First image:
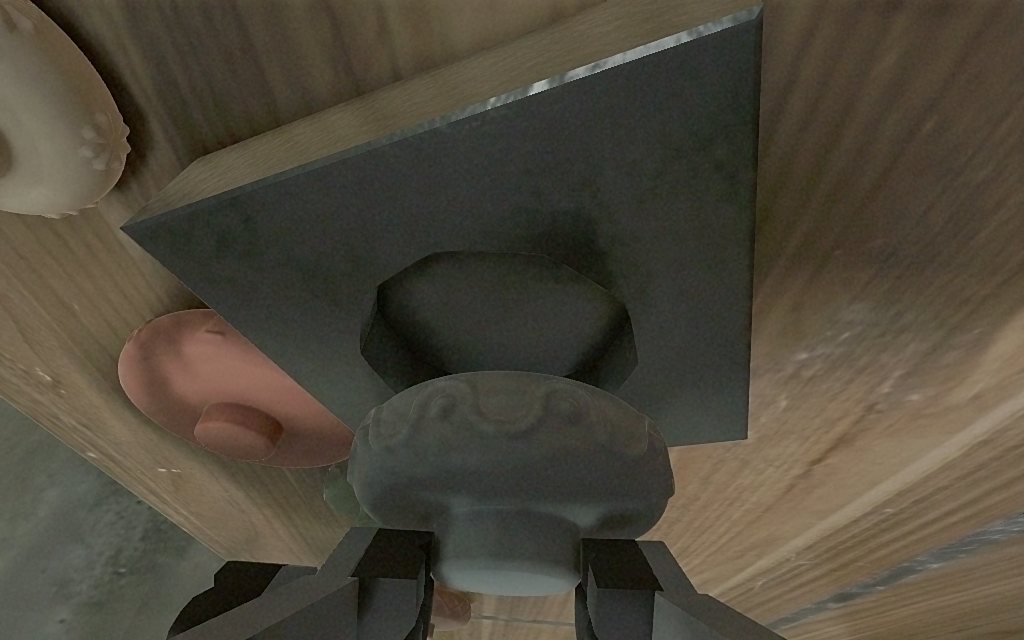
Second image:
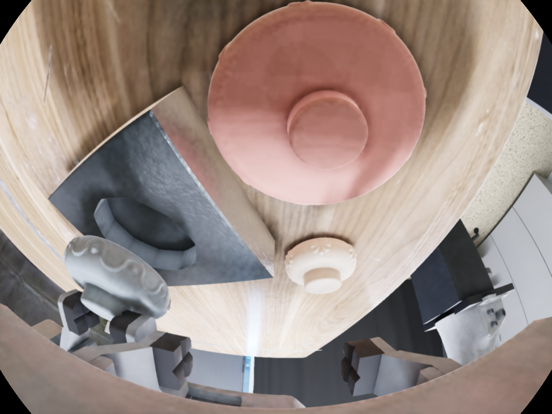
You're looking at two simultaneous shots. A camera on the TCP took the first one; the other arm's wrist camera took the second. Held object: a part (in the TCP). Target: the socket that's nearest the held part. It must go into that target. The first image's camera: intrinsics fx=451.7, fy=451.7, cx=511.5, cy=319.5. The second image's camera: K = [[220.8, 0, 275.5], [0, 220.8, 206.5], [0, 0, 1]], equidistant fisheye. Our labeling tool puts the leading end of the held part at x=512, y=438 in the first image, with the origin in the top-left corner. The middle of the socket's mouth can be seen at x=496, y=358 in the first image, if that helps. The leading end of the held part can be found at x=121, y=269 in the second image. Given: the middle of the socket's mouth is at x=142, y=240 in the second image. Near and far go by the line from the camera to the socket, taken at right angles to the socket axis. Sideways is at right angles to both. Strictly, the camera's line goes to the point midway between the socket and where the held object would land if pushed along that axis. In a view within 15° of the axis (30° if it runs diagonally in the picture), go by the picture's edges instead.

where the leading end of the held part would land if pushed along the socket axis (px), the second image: x=135, y=238
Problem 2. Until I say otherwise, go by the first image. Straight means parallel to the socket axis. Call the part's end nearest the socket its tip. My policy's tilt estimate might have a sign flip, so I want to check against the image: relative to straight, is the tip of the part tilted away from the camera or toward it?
The tip is tilted toward the camera.
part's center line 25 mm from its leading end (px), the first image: x=505, y=572
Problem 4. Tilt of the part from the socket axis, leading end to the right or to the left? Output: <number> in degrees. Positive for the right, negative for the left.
-1.0
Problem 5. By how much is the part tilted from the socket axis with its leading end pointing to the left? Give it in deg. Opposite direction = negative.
+1.0
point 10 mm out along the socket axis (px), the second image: x=136, y=254
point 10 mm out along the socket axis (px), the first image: x=493, y=393
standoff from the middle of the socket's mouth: 20.3 mm
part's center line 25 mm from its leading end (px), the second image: x=103, y=310
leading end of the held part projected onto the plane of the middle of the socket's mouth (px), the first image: x=517, y=361
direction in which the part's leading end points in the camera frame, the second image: [0.04, -0.66, 0.75]
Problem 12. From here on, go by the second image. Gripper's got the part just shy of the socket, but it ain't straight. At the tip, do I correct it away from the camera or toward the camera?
Toward
